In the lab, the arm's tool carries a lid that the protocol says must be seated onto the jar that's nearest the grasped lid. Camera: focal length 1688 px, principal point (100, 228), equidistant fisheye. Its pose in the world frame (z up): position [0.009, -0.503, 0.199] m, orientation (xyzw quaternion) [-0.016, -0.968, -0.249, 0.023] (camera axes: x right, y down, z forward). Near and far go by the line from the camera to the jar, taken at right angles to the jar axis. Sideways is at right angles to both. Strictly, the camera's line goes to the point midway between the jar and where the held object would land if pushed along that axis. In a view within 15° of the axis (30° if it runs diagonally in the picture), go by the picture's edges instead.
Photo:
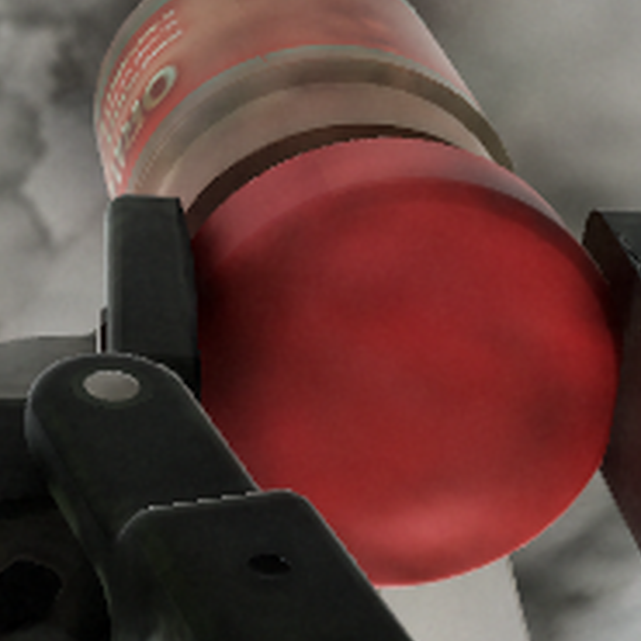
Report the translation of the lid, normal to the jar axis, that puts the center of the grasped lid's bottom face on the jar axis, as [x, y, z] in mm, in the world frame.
[0.8, 0.9, 0.0]
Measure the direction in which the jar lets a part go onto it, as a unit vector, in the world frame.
[0.00, 0.00, -1.00]
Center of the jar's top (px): (351, 297)
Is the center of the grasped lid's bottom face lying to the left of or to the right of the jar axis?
Right
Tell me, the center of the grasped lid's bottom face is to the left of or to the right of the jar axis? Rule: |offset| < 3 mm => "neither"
neither
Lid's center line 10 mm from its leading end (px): (398, 392)
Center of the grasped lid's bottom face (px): (378, 344)
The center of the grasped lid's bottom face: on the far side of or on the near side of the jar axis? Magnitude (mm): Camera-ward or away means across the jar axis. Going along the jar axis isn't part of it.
Near side, 0.5 mm
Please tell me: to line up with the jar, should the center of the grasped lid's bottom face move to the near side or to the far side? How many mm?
Far side, 0.5 mm
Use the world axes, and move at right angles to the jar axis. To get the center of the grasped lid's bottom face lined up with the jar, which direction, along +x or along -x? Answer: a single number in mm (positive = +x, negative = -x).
0.8
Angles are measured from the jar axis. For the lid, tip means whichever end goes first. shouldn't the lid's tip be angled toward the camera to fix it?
yes
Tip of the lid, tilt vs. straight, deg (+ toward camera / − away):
-6.0°
